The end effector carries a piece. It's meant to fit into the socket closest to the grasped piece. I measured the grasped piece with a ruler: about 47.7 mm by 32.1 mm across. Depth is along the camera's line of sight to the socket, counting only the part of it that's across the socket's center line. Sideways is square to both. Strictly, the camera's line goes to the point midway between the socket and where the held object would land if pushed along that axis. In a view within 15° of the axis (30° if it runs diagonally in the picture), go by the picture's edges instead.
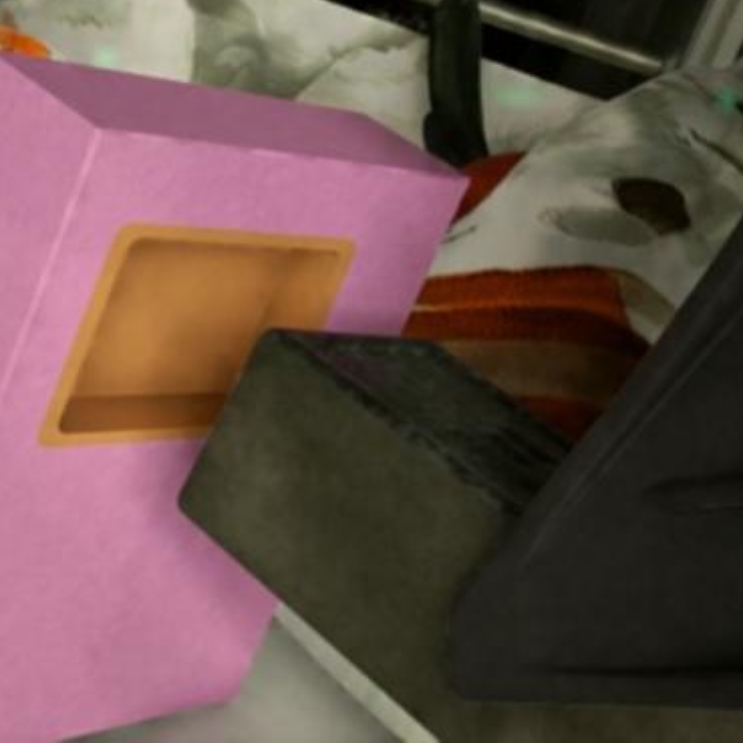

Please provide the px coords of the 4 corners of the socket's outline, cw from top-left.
(131, 236), (343, 251), (268, 423), (53, 434)
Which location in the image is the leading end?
(304, 414)
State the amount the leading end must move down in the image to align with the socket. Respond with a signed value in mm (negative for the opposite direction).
0.3
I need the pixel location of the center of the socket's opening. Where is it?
(206, 338)
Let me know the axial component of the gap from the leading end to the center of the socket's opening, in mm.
24.6
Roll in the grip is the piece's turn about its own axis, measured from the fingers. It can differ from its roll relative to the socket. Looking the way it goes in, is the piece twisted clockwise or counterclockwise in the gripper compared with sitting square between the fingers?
It's twisted counterclockwise in the gripper.
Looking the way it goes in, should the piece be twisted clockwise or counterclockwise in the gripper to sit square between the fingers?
It should be twisted clockwise in the gripper.
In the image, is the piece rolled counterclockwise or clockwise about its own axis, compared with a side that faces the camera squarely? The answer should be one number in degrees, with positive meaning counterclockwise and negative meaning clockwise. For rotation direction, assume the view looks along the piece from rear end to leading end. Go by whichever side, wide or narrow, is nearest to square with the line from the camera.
20
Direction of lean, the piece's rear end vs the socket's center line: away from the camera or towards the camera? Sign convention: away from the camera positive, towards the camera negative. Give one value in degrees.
4
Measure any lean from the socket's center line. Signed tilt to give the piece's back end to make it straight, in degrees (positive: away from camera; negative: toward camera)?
-4°
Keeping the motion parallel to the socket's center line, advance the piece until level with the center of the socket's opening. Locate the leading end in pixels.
(207, 337)
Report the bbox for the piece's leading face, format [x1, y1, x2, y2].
[166, 321, 427, 504]
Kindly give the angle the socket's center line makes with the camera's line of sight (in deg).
53
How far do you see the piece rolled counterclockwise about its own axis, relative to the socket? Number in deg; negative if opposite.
-5
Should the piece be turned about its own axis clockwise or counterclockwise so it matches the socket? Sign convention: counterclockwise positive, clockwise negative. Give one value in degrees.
5
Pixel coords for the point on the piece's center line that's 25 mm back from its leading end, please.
(421, 506)
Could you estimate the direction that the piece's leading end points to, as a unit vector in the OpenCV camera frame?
[-0.68, -0.49, 0.54]
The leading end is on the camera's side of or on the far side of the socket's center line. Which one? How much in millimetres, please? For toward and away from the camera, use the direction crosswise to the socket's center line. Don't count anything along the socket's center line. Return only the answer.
0.1 mm to the far side
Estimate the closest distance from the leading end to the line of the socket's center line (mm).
0.3
